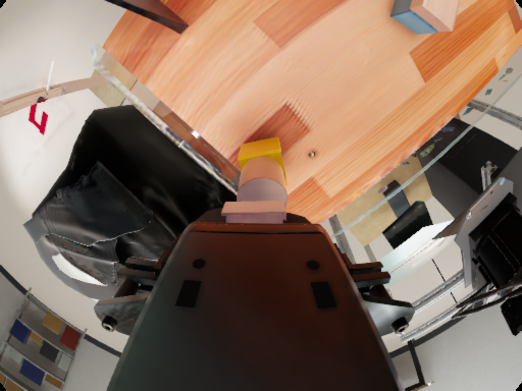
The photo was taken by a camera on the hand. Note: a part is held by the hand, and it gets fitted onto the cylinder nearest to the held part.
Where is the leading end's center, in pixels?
[255, 226]
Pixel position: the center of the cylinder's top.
[262, 200]
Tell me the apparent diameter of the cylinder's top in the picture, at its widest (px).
51 px
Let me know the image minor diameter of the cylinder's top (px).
43 px
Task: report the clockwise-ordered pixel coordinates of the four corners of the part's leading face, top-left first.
[224, 200], [283, 199], [282, 248], [229, 249]
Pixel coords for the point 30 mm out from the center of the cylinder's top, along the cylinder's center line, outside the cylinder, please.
[261, 236]
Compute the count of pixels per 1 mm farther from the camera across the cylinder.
1.5
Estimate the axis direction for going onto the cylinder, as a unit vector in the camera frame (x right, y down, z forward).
[0.01, -0.53, 0.85]
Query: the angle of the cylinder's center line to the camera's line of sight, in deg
33.3°
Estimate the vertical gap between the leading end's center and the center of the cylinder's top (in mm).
13.6 mm
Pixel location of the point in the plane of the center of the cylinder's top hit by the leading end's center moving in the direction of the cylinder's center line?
[255, 211]
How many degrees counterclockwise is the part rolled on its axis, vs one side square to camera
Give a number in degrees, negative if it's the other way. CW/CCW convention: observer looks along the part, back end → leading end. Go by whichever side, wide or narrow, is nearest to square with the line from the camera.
+3.6
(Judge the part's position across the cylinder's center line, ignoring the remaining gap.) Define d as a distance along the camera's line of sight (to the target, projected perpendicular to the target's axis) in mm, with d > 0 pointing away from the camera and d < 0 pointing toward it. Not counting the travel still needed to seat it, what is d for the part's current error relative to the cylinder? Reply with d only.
7.7
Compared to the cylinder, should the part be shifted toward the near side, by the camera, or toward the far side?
Toward the near side, 7.7 mm.
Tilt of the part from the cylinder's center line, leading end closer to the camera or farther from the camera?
Farther
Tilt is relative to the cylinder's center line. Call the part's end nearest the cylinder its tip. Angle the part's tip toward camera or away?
toward
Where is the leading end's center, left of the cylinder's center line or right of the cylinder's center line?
Left
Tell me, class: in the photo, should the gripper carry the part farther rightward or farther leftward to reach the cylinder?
It should carry it farther rightward.
